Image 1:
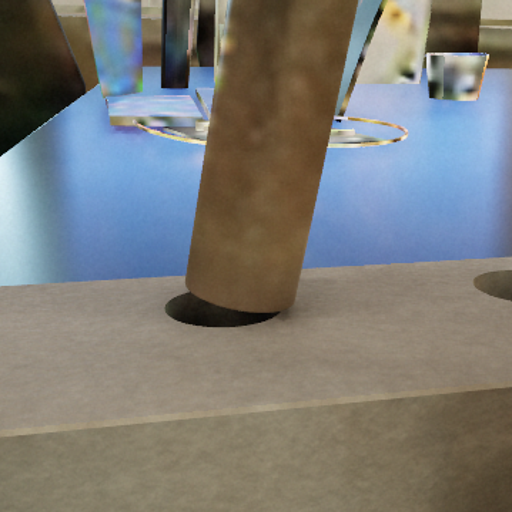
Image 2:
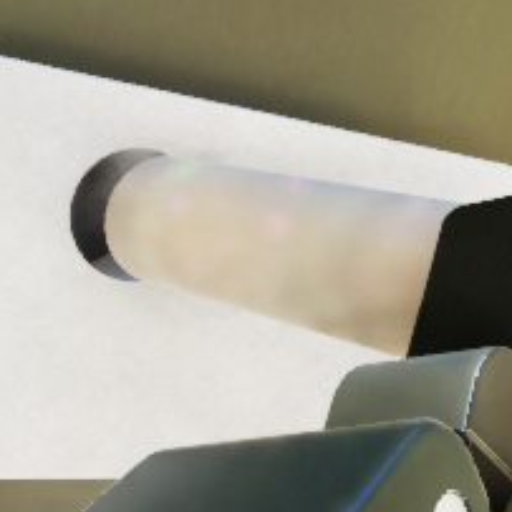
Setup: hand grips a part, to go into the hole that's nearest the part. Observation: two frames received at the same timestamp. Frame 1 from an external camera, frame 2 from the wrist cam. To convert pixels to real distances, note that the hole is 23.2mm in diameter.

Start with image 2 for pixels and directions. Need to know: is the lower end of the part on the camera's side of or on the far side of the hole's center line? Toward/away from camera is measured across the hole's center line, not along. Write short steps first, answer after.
Image 2: leading end at (163, 219), hole at (138, 214)
Image 1: leading end at (240, 291), hole at (223, 306)
Let g be the gap along the axis, d the offset away from image 2's camera, and s the offset downward in image 2
s ≈ 0.3 mm
In image 2 it looks 4.2 mm out along the axis: 0.36 g + 0.93 d = 4.2
In image 1 it looks 3.0 mm out along the axis: 0.94 g + 0.06 d - 0.33 s = 3.0
Solving: g = 3.1 mm, d = 3.3 mm
Final answer: Far side
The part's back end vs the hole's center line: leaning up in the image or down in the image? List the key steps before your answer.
Leading end at (163, 219)
50 mm back along its center line: (354, 262)
If it were straight, that would be at (307, 234)
The difference has a component of 24.0 px down in the image
At about 7.12 px/mm, that's 24.0 / 7.12 = 3.4 mm
Its back end leans asin(3.4 / 50) = 4° that way, so its leading end points up in the image
Final answer: Down
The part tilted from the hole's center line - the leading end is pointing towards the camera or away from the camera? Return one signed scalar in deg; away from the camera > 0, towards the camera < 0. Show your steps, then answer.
Leading end at (163, 219)
50 mm back along its center line: (354, 262)
If it were straight, that would be at (307, 234)
The difference has a component of 52.7 px away from the camera
At about 6.2 px/mm, that's 52.7 / 6.2 = 8.5 mm
Its back end leans asin(8.5 / 50) = 10° that way, so its leading end points towards the camera
Final answer: -10
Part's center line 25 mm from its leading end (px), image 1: (262, 166)
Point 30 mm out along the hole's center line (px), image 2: (213, 222)
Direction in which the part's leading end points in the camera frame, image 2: [-0.75, -0.09, 0.66]
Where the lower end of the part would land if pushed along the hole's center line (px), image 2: (156, 218)
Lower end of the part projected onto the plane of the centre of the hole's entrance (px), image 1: (240, 305)
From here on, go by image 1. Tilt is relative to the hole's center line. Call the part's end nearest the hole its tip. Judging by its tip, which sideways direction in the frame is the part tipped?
Left
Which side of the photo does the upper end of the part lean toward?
The right.
